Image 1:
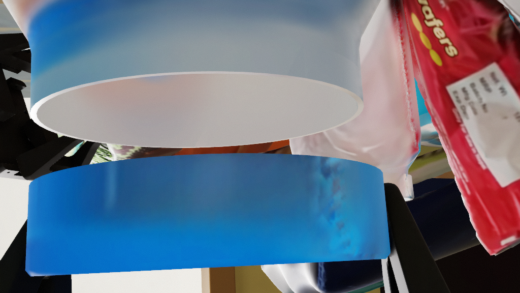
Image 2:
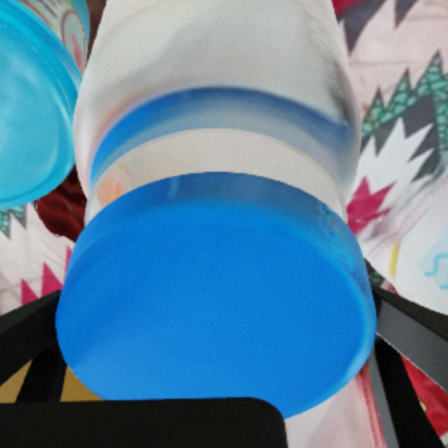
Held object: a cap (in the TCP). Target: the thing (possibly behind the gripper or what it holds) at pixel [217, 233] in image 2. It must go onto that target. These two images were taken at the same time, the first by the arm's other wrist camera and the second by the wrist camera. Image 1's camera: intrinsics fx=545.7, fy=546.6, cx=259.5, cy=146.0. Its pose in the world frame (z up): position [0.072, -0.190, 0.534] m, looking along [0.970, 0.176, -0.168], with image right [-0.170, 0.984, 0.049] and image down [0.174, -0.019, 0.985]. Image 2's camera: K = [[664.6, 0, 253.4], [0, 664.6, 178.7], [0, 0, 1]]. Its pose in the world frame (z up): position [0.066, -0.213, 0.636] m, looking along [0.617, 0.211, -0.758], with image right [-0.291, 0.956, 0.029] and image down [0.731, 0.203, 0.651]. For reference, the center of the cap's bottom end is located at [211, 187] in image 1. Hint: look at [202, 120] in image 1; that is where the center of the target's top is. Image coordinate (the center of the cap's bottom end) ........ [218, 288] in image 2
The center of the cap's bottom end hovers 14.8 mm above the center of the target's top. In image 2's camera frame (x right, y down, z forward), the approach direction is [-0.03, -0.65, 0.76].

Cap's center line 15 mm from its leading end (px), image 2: [217, 333]
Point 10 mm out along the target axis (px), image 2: [216, 260]
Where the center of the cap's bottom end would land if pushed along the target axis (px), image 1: [209, 125]
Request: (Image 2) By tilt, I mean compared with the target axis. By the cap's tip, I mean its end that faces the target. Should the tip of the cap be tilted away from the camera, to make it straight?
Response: No
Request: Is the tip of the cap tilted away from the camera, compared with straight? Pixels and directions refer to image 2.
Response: Yes
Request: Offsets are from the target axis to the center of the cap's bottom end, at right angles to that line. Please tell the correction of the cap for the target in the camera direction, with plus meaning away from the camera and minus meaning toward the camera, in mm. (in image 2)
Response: -6 mm
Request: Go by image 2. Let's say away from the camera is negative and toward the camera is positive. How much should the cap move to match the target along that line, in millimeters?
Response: +6 mm
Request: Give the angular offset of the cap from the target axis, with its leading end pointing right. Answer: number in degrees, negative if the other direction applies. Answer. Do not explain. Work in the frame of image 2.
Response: 0
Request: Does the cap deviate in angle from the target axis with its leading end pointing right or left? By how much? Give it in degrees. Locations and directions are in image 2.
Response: 0°
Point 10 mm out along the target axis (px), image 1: [203, 164]
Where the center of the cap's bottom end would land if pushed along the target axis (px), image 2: [218, 247]
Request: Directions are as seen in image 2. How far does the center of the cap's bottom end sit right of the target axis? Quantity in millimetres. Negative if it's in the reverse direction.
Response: 1
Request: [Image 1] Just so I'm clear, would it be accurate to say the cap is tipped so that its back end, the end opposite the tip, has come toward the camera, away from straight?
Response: Yes
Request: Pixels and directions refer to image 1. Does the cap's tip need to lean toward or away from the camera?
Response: It needs to lean toward the camera.
